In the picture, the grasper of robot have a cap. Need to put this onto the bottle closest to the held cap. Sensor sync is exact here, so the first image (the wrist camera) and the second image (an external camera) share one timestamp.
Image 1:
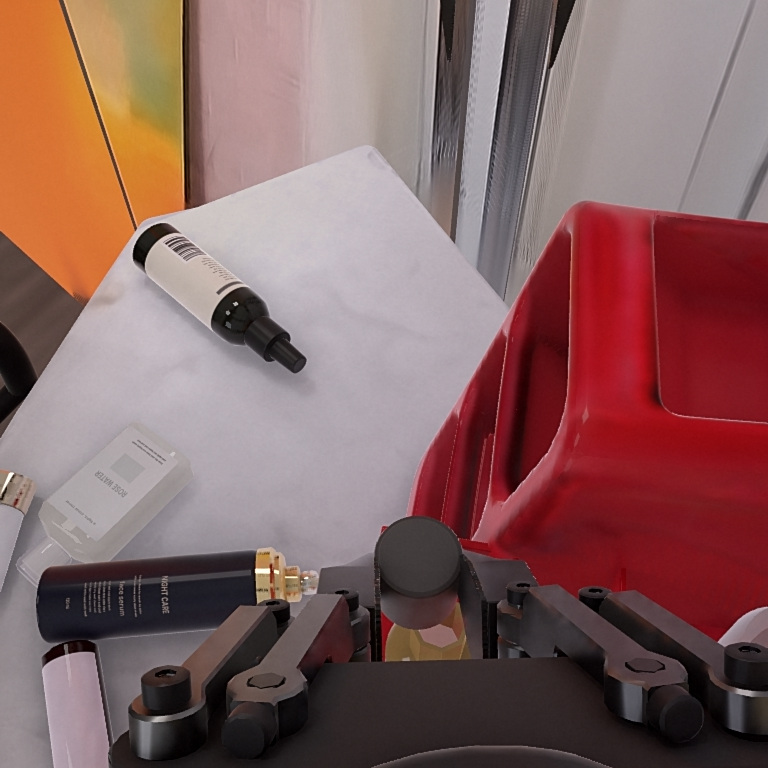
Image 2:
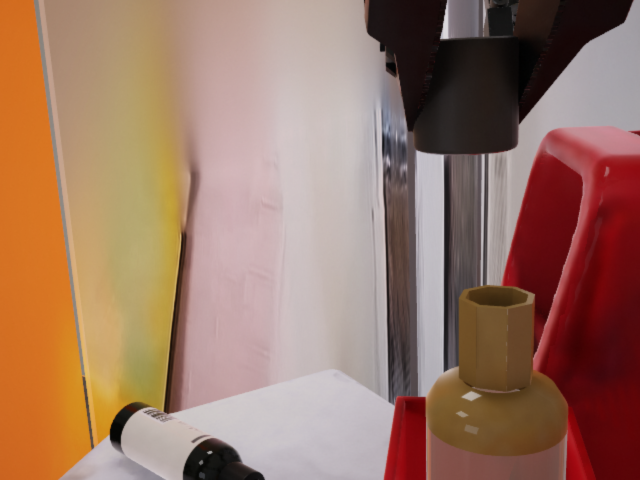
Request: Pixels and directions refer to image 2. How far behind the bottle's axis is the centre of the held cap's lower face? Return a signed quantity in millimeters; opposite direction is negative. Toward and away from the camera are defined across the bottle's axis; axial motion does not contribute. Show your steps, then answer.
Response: Image 2: leading end at (465, 149), bottle at (496, 296)
Image 1: leading end at (416, 590), bottle at (439, 623)
Let g be the gap along the axis, d the offset away from image 2's camera, and s the offset to the right in image 2
s ≈ -7.0 mm
In image 2 it looks 31.3 mm out along the axis: 0.95 g + 0.31 d + 0.01 s = 31.3
In image 1 it looks 7.4 mm out along the axis: 0.34 g + 0.94 d - 0.05 s = 7.4
Solving: g = 34.7 mm, d = -5.0 mm
Answer: -5.0
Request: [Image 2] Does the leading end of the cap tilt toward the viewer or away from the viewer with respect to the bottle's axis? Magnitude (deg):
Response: 0°
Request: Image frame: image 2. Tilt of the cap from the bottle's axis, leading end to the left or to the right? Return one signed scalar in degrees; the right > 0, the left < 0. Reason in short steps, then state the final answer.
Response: Leading end at (465, 149)
20 mm back along its center line: (465, 53)
If it were straight, that would be at (465, 52)
The difference has a component of 0.4 px to the left
At about 4.9 px/mm, that's 0.4 / 4.9 = 0.1 mm
Its tail end leans asin(0.1 / 20) = 0° that way
Answer: 0
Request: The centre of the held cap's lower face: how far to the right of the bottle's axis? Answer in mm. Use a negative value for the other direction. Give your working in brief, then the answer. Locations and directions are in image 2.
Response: Leading end at (465, 149), bottle at (496, 296)
Gap along the axis ≈ 34.7 mm
Pushed straight on, it lands at (465, 302)
Its miss has a component of 31.6 px to the left
Scale that way ≈ 4.49 px/mm
Offset = 31.6 / 4.49 = 7.0 mm
Answer: -7.0
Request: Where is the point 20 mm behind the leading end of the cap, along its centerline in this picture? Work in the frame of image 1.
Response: (418, 559)
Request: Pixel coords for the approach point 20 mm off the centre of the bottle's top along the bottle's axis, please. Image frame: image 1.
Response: (443, 599)
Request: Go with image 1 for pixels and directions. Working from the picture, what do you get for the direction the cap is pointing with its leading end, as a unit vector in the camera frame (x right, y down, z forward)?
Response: [0.01, 0.58, 0.82]
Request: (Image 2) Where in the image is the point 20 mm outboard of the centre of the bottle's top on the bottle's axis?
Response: (497, 211)
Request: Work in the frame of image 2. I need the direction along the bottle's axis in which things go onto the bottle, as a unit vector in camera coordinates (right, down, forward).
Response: [0.04, 0.97, 0.24]
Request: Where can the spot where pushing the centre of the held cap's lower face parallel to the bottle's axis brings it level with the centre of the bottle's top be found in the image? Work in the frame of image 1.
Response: (413, 635)
